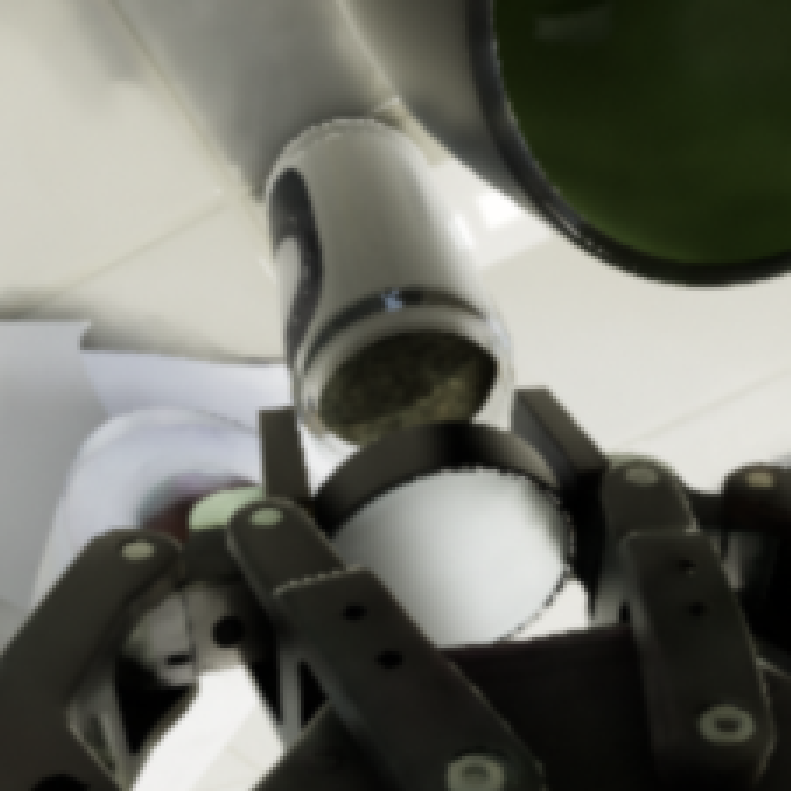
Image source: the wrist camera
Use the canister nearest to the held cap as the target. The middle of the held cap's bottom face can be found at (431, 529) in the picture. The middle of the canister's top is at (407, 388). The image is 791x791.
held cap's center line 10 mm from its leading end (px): (444, 568)
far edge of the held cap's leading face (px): (454, 613)
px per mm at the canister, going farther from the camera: 3.9
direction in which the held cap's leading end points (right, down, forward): [-0.04, -0.48, 0.87]
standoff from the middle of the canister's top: 28.4 mm
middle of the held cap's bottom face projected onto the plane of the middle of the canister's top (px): (402, 416)
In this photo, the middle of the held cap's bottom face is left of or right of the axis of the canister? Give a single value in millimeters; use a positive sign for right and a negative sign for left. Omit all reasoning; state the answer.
-2.3
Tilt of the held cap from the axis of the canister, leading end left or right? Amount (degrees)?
left, 2°
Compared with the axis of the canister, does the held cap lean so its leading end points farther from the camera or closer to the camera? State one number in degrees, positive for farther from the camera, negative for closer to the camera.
+9
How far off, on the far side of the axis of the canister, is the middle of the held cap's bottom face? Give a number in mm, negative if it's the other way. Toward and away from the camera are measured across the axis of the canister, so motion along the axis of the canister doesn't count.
+6.8
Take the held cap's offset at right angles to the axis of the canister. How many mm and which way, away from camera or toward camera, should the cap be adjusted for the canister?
6.8 mm toward the camera.
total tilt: 9°
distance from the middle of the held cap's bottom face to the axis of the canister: 7.1 mm
